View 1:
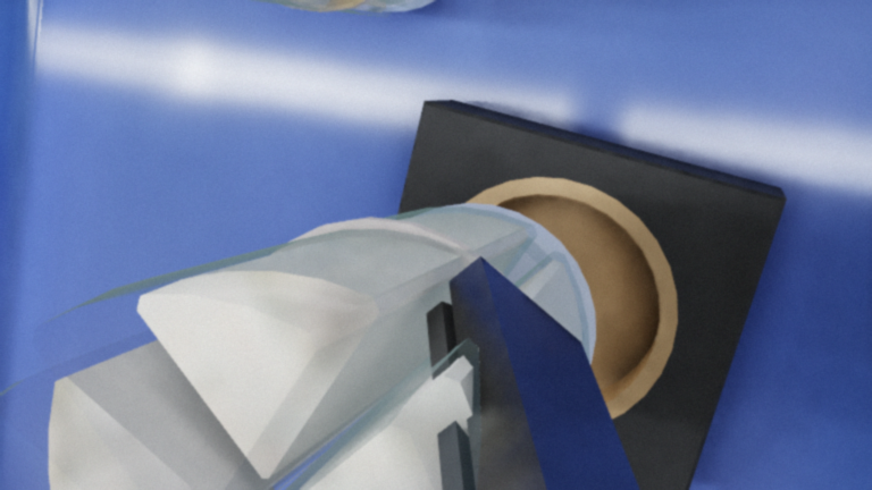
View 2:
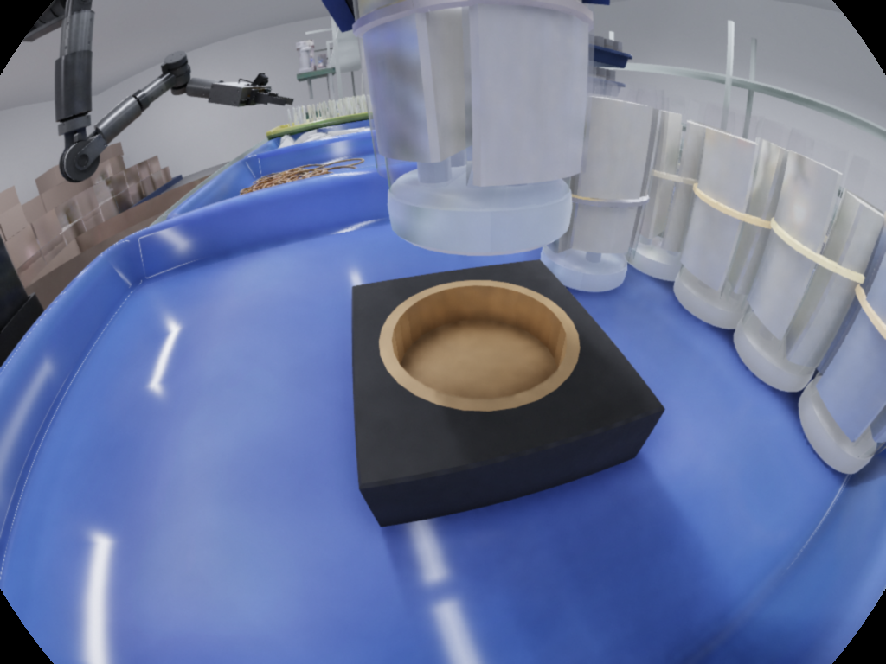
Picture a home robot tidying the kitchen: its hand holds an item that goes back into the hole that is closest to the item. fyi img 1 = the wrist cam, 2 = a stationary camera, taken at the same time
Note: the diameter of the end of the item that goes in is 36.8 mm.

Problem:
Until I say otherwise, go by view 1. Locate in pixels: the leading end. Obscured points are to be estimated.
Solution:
(477, 320)

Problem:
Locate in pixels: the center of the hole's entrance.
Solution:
(542, 307)

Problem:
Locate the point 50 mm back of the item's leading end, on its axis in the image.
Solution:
(343, 436)

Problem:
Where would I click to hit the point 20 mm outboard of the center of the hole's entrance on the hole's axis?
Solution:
(518, 335)

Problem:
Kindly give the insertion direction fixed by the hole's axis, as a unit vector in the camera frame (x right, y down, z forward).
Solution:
[0.30, -0.15, 0.94]

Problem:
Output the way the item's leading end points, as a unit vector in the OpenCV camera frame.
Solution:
[0.32, -0.16, 0.94]

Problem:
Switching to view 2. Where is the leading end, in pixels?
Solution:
(480, 220)

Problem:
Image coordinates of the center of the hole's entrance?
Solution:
(479, 331)

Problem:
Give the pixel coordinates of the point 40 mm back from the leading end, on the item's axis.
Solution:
(473, 23)

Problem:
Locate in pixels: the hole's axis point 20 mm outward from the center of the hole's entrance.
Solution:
(481, 251)

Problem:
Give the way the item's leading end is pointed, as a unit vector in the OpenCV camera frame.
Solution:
[0.06, 0.79, 0.62]

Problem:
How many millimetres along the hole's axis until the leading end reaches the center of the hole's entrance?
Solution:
24 mm

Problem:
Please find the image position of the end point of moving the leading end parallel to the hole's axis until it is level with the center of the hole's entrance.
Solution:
(479, 315)

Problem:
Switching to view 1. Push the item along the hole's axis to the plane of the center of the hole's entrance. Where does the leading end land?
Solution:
(513, 288)

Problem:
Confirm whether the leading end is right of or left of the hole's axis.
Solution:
Left

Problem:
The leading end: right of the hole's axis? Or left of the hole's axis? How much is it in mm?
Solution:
Left, 5 mm

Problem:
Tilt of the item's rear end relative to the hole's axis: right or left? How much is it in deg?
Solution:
Left, 0.9°

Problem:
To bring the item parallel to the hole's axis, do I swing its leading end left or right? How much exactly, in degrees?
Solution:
Left, 0.9°

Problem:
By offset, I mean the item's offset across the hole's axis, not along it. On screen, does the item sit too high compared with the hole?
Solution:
Yes

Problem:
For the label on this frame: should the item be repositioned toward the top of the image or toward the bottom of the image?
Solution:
Bottom
